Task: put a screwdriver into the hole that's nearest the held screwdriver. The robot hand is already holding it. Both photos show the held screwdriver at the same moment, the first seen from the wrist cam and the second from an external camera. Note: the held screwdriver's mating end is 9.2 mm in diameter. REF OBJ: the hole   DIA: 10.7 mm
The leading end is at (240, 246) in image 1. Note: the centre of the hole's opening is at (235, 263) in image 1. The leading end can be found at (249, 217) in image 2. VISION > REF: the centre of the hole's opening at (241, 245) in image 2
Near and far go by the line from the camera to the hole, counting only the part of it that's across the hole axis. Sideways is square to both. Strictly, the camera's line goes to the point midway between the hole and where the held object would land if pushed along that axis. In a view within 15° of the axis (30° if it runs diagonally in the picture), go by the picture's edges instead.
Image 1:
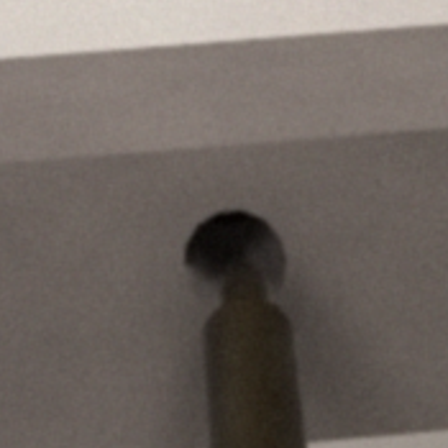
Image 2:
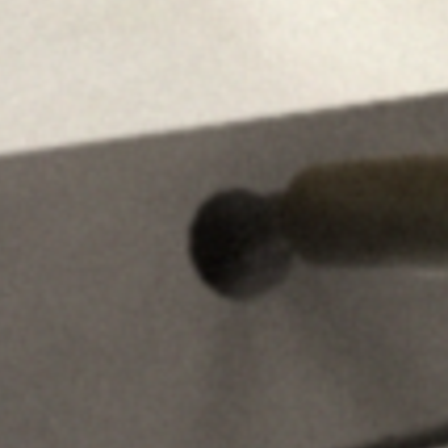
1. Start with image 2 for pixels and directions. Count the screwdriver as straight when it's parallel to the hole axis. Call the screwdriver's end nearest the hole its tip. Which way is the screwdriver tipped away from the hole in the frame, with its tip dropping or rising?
rising
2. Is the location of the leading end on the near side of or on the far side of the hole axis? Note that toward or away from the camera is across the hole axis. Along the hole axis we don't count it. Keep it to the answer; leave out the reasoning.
Far side
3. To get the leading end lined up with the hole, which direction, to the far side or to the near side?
Near side
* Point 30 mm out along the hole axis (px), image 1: (251, 407)
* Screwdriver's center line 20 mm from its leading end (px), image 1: (251, 373)
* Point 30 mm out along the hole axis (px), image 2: (408, 176)
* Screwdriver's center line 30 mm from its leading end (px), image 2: (425, 213)
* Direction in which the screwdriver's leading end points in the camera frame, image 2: [-0.50, 0.01, 0.87]
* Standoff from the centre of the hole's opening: 1.3 mm
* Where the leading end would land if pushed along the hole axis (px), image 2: (243, 220)
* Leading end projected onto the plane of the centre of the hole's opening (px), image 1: (239, 240)
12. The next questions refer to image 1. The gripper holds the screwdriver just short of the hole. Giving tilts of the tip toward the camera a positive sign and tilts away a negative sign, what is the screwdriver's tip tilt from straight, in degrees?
+10.1°
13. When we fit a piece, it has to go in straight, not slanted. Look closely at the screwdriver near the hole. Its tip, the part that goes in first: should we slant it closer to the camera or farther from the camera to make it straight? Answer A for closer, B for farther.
B
